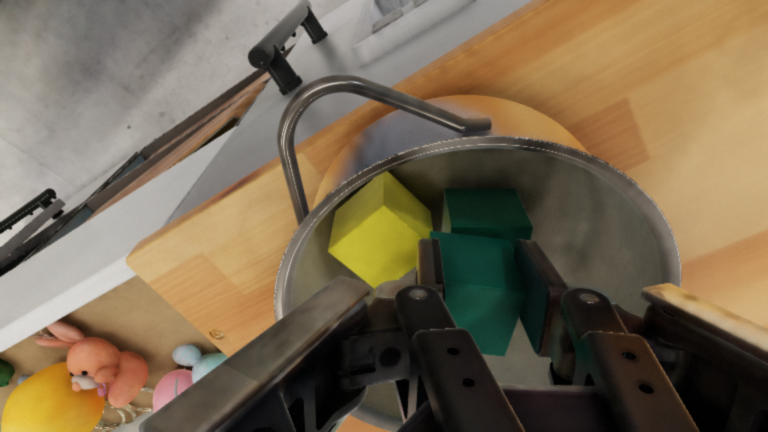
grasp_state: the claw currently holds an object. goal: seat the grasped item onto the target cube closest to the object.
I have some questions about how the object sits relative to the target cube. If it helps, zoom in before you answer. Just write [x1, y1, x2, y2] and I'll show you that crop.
[330, 140, 600, 410]
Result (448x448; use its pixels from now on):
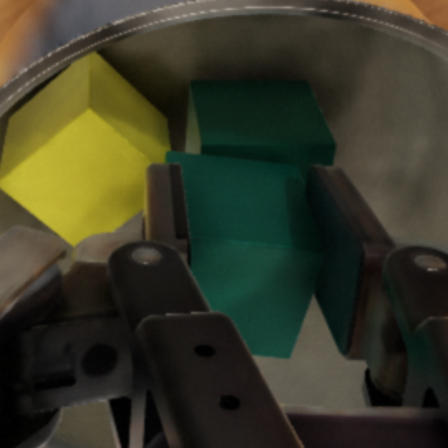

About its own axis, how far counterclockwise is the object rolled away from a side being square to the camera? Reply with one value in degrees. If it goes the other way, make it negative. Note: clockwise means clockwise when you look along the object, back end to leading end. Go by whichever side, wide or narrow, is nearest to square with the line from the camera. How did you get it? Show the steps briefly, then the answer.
Across its leading end, its midline runs from [154, 203] to [281, 217]
Square to the camera, that would run from [154, 221] to [283, 198]
So it's rolled about 20° clockwise
Answer: -20

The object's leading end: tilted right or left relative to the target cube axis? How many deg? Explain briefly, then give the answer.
Leading end at [218, 210]
20 mm back along its center line: [230, 269]
If it were straight, that would be at [230, 270]
The difference has a component of 0.1 px left
At about 4.9 px/mm, that's 0.1 / 4.9 = 0.0 mm
Its back end leans asin(0.0 / 20) = 0° that way
Answer: 0°

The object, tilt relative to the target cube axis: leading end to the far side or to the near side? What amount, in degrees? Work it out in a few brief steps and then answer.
If it were straight, the object would be seen about 39° from end-on
It's seen about 38° from end-on
Its back end leans 39 - 38 = 1° to the near side, so its leading end points to the far side
Answer: far side, 1°

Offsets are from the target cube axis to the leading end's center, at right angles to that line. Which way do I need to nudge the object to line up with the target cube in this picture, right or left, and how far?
Right, 10.2 mm

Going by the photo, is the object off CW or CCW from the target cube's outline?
It's off 7° CW.

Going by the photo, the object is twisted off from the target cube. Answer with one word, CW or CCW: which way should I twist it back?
CCW

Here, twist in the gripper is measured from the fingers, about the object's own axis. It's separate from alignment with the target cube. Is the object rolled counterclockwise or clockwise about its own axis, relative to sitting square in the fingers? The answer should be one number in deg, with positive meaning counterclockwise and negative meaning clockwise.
-5
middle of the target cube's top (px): [262, 198]
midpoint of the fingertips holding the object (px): [237, 200]
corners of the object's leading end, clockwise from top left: [165, 149], [298, 164], [266, 265], [144, 252]
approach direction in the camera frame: [0.01, -0.53, 0.85]
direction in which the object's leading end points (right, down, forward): [0.02, -0.52, 0.85]
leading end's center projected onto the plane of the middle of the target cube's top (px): [218, 208]
